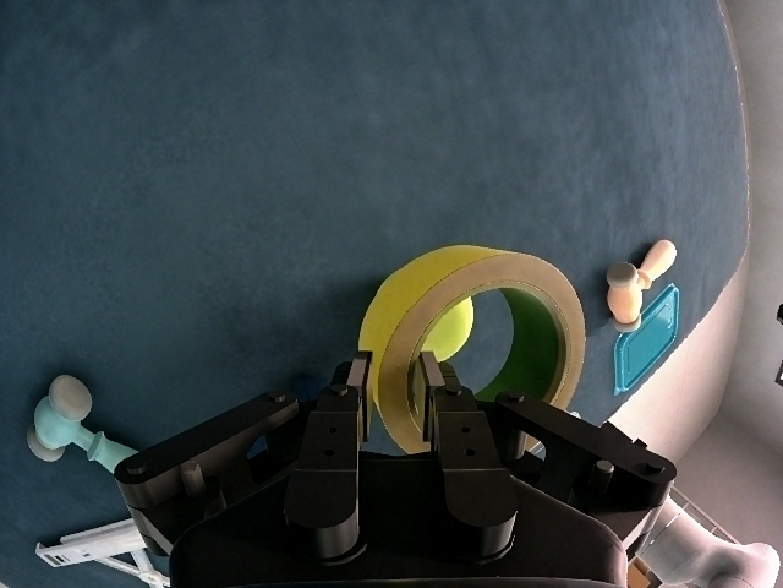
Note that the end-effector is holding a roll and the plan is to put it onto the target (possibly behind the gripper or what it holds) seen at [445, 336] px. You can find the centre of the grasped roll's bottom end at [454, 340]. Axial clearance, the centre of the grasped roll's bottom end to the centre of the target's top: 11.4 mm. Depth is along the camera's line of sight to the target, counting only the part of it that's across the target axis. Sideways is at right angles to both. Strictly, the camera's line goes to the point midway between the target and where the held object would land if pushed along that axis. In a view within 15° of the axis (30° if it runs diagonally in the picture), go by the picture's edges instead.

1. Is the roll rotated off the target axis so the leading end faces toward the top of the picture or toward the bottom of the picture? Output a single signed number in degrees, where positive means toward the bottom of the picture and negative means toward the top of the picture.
2
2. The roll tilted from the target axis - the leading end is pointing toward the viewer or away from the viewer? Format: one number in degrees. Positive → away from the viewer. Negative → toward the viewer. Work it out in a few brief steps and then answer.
If it were straight, the roll would be seen about 41° from end-on
It's seen about 29° from end-on
Its tail end leans 41 - 29 = 12° toward the viewer, so its leading end points away from the viewer
Answer: 12
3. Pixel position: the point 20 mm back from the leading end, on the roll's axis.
[469, 352]
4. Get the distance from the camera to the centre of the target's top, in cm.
21.5 cm
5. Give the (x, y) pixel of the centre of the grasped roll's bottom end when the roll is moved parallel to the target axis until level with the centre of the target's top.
[444, 331]
